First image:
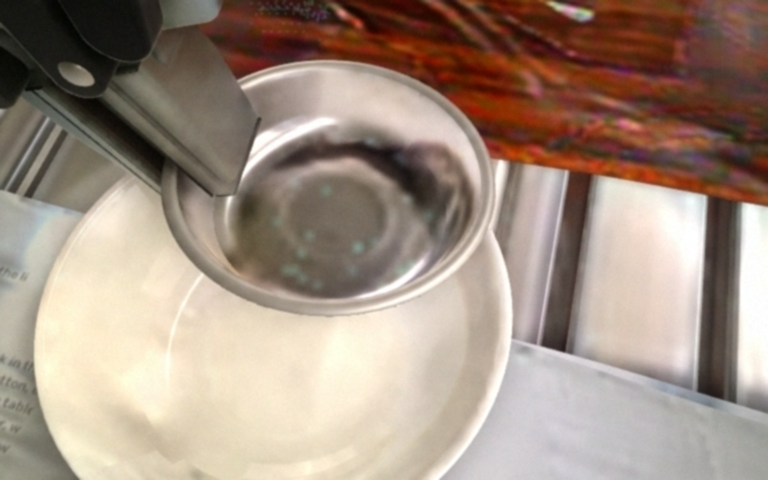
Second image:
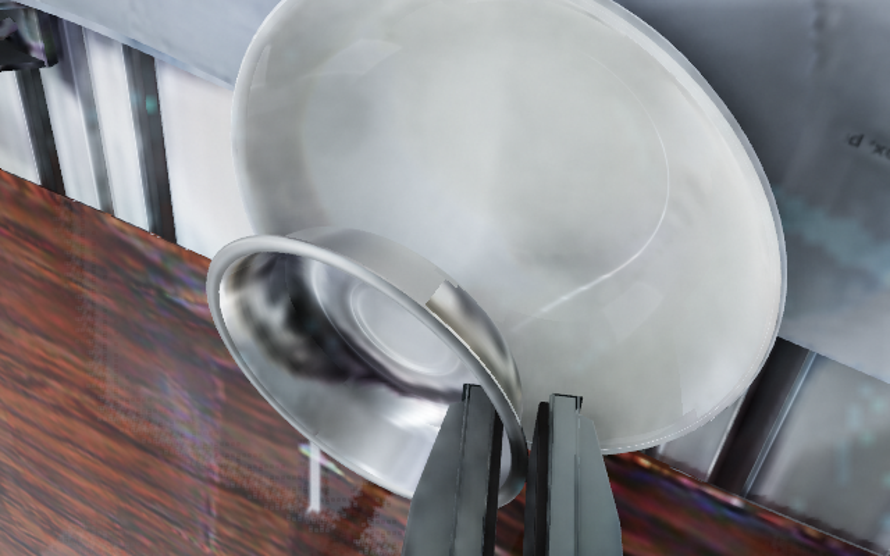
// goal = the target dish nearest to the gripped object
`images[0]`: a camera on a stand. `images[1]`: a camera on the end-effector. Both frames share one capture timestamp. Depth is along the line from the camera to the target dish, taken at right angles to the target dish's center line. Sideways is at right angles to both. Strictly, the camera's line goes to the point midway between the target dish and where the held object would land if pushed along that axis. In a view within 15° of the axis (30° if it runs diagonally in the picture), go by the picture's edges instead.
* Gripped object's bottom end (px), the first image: [331, 216]
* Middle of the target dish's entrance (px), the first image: [272, 299]
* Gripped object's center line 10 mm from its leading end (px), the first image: [331, 186]
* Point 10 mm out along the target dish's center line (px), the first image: [264, 280]
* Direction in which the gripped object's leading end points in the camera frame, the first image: [-0.06, 0.57, 0.82]
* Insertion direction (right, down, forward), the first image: [0.02, 0.46, 0.89]
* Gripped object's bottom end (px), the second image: [405, 325]
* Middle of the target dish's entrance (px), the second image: [475, 239]
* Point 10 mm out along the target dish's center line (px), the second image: [447, 272]
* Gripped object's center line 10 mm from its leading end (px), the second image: [374, 364]
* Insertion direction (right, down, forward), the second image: [0.47, -0.56, 0.68]
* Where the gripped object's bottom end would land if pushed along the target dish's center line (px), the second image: [425, 302]
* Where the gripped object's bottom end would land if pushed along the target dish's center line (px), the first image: [334, 232]
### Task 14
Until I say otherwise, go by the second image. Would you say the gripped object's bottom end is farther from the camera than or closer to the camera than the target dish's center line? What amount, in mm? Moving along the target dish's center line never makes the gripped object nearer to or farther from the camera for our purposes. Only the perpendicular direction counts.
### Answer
20 mm farther
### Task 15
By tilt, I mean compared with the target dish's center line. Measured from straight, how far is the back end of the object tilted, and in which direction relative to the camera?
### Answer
9°, away from the camera
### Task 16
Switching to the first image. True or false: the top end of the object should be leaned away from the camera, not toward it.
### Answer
False
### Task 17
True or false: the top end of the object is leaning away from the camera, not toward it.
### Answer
True
